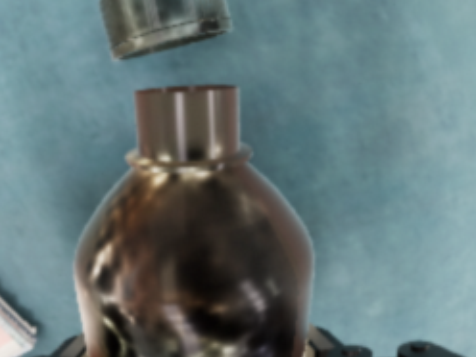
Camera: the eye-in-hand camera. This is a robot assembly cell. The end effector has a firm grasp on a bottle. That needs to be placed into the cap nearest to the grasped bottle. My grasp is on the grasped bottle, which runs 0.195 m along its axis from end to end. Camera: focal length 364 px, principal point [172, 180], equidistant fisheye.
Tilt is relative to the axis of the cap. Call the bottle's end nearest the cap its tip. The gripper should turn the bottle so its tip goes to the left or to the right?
So the tip goes to the left.
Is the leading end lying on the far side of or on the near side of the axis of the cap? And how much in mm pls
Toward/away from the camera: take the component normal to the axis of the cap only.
Unclear from this view: probably between 11 mm to the near side and 18 mm to the far side. A closer look or another angle would help.
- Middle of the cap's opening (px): [172, 44]
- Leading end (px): [185, 88]
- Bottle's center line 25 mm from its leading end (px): [190, 188]
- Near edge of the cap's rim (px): [171, 40]
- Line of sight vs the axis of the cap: 86°
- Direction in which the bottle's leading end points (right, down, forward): [-0.06, -0.95, -0.30]
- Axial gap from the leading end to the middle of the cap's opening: 11 mm
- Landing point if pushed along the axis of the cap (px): [173, 43]
